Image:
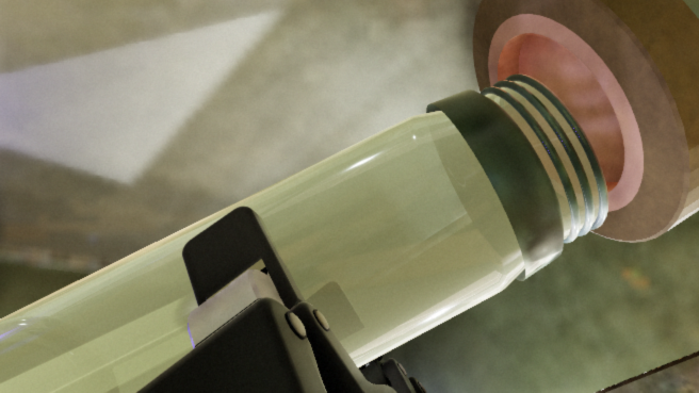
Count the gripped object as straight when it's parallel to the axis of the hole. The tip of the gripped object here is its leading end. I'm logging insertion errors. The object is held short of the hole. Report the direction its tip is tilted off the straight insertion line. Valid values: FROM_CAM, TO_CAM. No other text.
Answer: TO_CAM
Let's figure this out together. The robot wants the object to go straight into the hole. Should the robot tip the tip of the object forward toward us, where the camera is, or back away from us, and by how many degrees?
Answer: Back away from us, 5 degrees.
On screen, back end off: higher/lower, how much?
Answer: Higher, 3°
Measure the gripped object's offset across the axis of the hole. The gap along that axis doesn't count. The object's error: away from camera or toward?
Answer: Away from the camera.
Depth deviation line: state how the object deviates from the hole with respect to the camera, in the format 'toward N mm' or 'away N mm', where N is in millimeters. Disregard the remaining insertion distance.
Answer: away 2.8 mm
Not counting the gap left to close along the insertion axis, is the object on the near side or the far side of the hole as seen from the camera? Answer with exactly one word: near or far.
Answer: far
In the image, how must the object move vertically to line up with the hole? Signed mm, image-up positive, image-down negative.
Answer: +10.0 mm
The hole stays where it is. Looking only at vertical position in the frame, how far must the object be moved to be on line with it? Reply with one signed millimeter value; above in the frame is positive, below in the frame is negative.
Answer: +10.0 mm
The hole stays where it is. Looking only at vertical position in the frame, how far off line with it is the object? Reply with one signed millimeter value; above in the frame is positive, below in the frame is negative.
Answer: -10.0 mm
